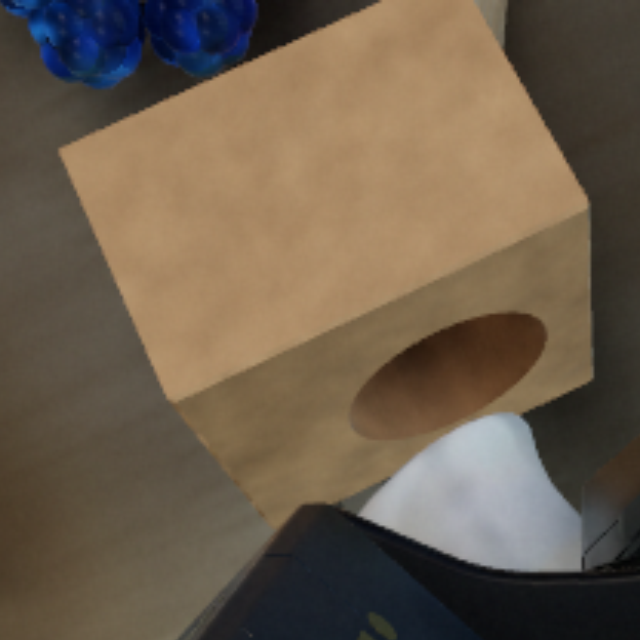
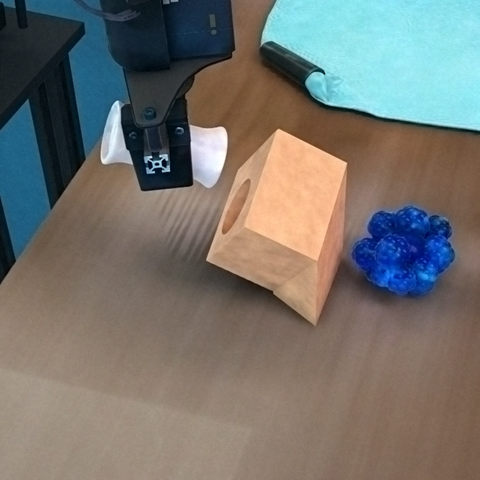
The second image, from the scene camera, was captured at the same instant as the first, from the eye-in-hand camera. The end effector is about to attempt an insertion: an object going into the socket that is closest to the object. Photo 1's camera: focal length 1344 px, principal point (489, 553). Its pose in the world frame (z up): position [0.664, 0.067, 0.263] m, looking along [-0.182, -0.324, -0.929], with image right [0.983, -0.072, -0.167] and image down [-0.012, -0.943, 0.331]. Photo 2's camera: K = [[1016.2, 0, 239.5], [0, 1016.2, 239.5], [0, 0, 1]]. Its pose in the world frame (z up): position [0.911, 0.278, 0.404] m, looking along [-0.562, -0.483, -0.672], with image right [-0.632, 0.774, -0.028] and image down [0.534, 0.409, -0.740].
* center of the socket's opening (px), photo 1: (449, 379)
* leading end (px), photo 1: (430, 498)
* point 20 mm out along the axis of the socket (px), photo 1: (512, 502)
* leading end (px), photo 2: (216, 157)
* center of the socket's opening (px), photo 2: (236, 206)
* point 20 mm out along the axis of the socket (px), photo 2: (199, 189)
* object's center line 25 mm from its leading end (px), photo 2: (166, 145)
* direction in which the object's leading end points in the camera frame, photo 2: [0.93, 0.20, 0.32]
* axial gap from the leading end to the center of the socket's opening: 20.8 mm
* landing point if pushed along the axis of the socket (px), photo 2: (255, 176)
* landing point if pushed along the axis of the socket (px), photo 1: (361, 358)
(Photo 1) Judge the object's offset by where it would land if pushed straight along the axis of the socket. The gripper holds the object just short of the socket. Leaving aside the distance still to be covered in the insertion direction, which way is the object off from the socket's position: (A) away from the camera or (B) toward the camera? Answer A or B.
B
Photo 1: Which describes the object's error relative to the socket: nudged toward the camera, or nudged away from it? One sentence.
It's nudged toward the camera.
